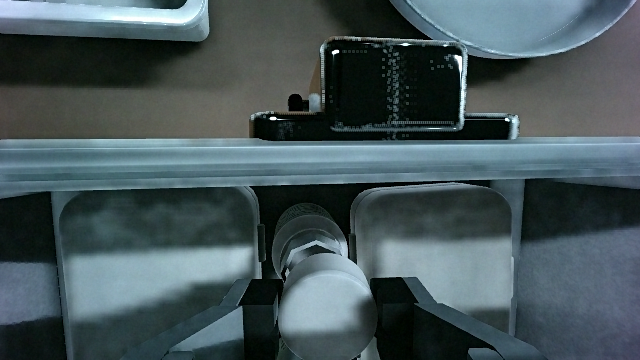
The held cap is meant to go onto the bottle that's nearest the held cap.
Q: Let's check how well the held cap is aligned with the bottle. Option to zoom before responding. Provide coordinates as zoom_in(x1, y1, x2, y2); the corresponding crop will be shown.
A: zoom_in(230, 190, 380, 340)
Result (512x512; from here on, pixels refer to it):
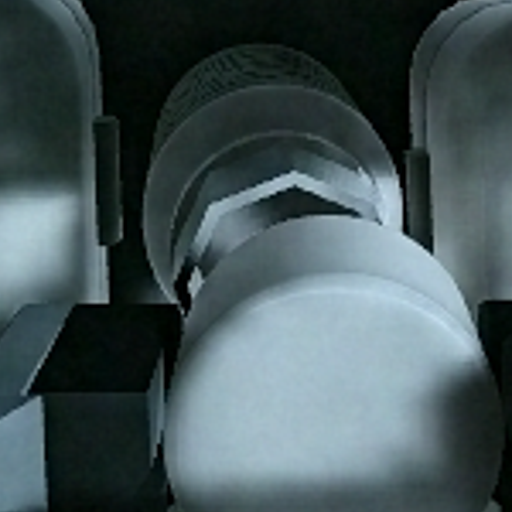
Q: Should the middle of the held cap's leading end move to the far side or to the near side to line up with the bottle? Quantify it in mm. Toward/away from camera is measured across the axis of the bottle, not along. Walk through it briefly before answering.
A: Leading end at (328, 354), bottle at (290, 284)
Gap along the axis ≈ 4.7 mm
Pushed straight on, it lands at (321, 331)
Its miss has a component of 53.8 px to the far side
Scale that way ≈ 8.98 px/mm
Offset = 53.8 / 8.98 = 6.0 mm
So: near side, 6.0 mm
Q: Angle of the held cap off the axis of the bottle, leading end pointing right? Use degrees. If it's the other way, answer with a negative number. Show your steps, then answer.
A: Leading end at (328, 354)
10 mm back along its center line: (332, 416)
If it were straight, that would be at (344, 413)
The difference has a component of 12.2 px left
At about 11.23 px/mm, that's 12.2 / 11.23 = 1.1 mm
Its tail end leans asin(1.1 / 10) = 6° that way, so its leading end points right
So: 6
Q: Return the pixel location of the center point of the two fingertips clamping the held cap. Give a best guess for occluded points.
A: (330, 362)
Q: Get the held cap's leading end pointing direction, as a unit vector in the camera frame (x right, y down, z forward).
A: [-0.01, -0.11, 0.99]
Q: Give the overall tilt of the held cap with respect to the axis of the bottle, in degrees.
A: 6 deg
